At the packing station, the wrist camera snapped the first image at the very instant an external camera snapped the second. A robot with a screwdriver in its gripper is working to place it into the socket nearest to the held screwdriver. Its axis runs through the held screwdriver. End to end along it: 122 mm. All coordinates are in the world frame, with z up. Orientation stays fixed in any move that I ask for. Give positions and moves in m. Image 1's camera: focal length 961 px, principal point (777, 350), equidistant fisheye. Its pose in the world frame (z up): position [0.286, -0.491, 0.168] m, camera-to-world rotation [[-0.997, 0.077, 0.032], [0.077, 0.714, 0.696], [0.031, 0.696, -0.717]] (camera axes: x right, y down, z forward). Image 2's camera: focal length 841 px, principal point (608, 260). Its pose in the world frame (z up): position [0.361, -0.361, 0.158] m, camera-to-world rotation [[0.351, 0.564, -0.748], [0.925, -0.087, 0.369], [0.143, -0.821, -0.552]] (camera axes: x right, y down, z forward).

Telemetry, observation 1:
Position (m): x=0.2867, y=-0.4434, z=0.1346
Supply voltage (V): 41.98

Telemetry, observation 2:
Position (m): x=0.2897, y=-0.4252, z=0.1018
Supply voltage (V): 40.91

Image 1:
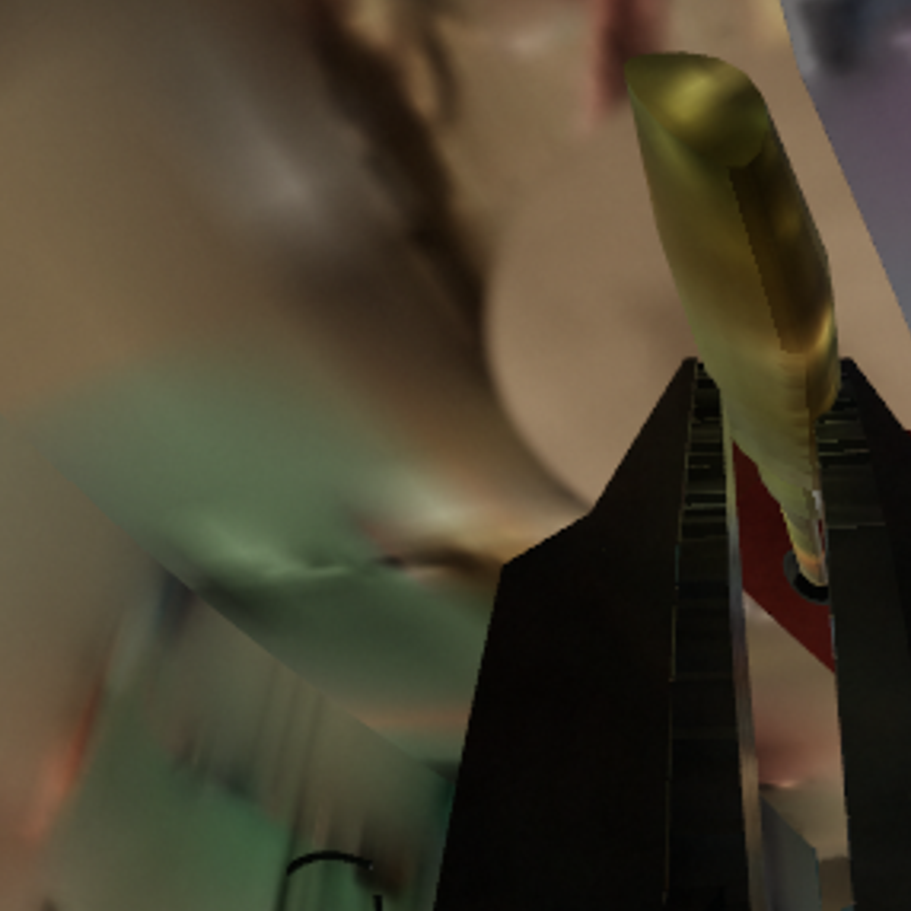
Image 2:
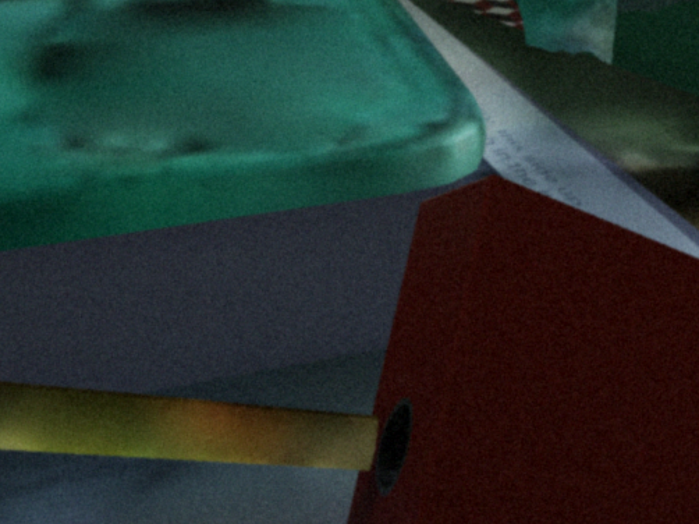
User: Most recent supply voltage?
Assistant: 40.91 V

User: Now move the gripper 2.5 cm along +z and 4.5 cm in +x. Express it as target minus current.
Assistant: x=0.0450, y=0.0000, z=0.0250
